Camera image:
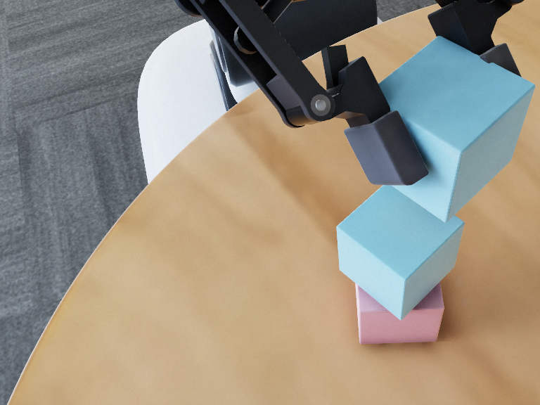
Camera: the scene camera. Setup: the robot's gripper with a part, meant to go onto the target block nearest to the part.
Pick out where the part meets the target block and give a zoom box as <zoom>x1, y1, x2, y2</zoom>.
<zoom>230, 40, 540, 350</zoom>
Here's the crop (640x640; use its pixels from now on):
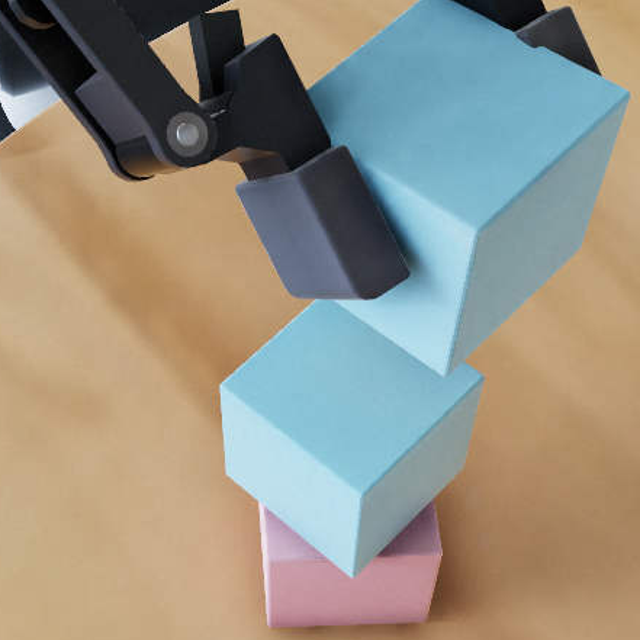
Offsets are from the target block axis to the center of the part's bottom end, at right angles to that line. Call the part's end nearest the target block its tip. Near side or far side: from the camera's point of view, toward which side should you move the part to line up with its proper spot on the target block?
Near side
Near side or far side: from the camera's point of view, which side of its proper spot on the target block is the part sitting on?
Far side
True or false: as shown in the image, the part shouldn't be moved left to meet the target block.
False
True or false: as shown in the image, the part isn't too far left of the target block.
True
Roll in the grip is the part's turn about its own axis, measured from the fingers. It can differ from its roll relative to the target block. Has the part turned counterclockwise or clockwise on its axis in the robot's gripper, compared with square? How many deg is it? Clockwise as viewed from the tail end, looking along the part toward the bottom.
counterclockwise, 8 degrees
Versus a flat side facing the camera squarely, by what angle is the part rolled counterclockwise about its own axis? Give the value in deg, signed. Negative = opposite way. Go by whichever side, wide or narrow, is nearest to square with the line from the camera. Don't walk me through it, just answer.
-31
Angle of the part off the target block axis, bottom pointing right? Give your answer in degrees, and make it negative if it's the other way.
-1
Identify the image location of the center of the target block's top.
(350, 379)
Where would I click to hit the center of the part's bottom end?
(426, 255)
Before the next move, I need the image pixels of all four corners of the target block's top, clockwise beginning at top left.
(217, 385), (340, 275), (488, 374), (362, 498)
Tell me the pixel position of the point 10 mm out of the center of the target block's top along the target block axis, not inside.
(353, 344)
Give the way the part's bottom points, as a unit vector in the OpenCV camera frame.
[0.11, 0.58, 0.81]
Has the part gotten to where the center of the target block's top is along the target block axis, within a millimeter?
no
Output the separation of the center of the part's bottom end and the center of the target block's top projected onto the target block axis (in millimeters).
30 mm
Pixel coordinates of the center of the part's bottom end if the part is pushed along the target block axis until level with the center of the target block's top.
(409, 371)
